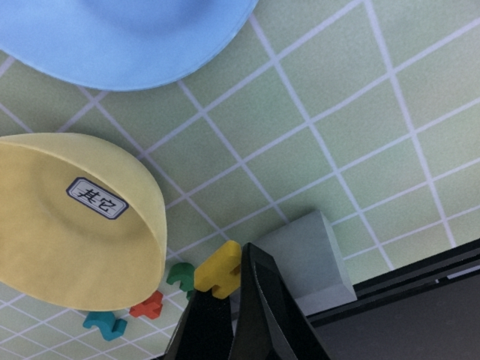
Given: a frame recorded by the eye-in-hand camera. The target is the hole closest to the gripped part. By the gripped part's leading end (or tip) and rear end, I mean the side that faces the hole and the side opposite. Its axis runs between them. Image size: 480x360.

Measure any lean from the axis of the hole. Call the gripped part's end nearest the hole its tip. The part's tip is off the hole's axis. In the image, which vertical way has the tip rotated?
Up
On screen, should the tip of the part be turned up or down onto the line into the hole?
down
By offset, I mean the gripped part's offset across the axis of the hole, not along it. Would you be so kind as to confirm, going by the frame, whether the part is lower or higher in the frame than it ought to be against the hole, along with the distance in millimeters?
Higher, 6 mm
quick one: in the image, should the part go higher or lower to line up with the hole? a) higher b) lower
b
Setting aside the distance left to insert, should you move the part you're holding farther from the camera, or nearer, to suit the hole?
Farther
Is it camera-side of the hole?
Yes.
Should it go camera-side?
No.
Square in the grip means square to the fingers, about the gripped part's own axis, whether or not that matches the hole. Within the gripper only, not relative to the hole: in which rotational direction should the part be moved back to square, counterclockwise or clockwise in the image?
Clockwise
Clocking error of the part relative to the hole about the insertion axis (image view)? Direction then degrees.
CCW 8 deg
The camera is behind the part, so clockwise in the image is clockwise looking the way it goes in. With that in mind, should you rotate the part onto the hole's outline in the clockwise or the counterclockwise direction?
Rotate it in the clockwise direction.
